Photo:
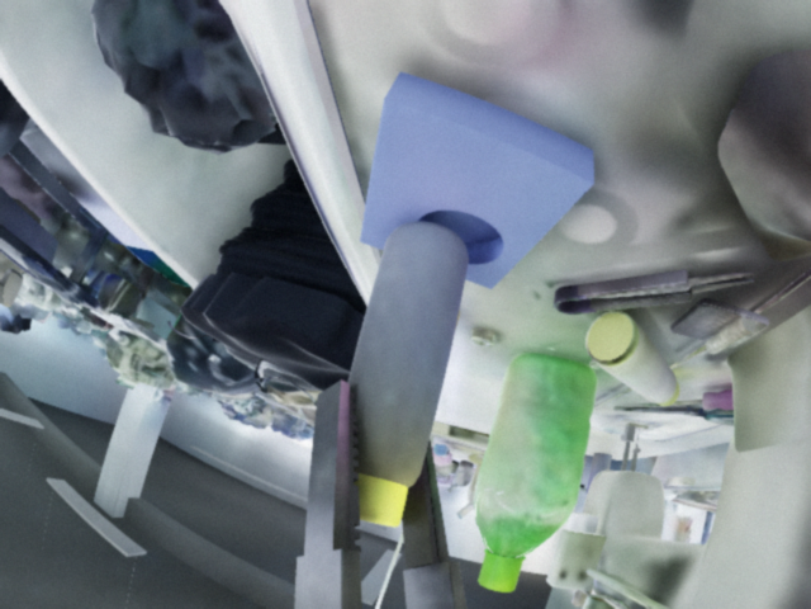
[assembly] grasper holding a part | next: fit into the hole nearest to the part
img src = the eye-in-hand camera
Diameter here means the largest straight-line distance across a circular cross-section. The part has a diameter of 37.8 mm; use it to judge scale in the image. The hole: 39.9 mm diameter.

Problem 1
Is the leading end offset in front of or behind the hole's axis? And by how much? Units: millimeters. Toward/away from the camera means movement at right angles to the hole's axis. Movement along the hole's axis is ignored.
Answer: 7.0 mm behind

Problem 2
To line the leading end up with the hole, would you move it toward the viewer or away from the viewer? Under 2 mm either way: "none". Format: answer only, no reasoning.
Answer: Toward

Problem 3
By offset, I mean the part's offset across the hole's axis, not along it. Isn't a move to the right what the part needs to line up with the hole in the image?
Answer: Yes

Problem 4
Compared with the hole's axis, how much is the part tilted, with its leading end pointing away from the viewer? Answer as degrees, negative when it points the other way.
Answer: 9.0

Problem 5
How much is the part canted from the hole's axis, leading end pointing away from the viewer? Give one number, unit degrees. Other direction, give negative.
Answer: 9.0

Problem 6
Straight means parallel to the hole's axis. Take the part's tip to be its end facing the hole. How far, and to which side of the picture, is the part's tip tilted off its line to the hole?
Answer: 3.3° to the left

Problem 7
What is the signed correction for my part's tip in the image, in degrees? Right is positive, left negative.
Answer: 3.3°
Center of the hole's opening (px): (458, 239)
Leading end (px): (427, 248)
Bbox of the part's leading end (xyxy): [388, 220, 467, 273]
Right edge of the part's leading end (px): (466, 258)
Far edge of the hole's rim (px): (451, 261)
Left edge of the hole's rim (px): (415, 226)
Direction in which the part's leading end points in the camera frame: [0.21, -0.83, 0.52]
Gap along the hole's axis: 4.9 mm
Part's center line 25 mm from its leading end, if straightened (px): (412, 297)
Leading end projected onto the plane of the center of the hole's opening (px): (430, 240)
